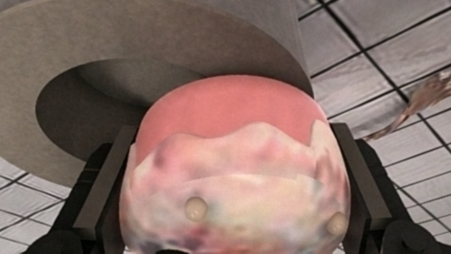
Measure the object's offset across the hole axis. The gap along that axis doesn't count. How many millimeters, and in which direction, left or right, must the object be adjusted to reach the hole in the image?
31.3 mm, left

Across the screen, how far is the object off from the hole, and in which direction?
31.3 mm to the right

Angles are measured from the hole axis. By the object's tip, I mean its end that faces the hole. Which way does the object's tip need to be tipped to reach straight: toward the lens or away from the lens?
Toward the lens, by 4.7°.

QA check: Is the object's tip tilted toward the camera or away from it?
The tip is tilted 4.7° away from the camera.
